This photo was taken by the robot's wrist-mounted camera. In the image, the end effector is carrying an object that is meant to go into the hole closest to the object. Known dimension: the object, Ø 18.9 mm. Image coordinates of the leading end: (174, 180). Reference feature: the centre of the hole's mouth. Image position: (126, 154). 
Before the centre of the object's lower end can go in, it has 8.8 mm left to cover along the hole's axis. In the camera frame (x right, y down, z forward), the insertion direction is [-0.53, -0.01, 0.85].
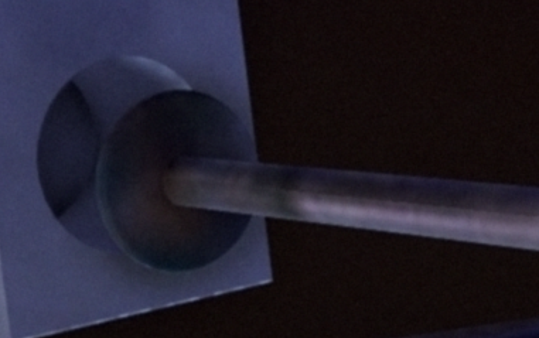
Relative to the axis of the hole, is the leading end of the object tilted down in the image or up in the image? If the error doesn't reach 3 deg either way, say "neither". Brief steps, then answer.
Leading end at (174, 180)
50 mm back along its center line: (472, 211)
If it were straight, that would be at (461, 212)
The difference has a component of 2.0 px up in the image
At about 11.85 px/mm, that's 2.0 / 11.85 = 0.2 mm
Its rear end leans asin(0.2 / 50) = 0° that way
Answer: neither
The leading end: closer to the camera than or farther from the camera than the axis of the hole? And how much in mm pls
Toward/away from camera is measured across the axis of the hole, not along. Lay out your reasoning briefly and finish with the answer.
Leading end at (174, 180), hole at (126, 154)
Gap along the axis ≈ 8.8 mm
Pushed straight in, it lands at (134, 175)
Its miss has a component of 10.5 px farther from the camera
Scale that way ≈ 8.25 px/mm
Offset = 10.5 / 8.25 = 1.3 mm
Answer: Farther, 1.3 mm
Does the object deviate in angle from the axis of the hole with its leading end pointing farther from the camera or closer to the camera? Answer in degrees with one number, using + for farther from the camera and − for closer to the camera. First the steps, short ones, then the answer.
If it were straight, the object would be seen about 29° from end-on
It's seen about 30° from end-on
Its rear end leans 30 - 29 = 1° farther from the camera, so its leading end points closer to the camera
Answer: -1
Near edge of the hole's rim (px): (37, 145)
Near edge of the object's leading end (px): (94, 172)
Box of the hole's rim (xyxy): [36, 55, 212, 253]
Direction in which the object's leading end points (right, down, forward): [-0.55, -0.01, 0.84]
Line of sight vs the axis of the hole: 28 deg
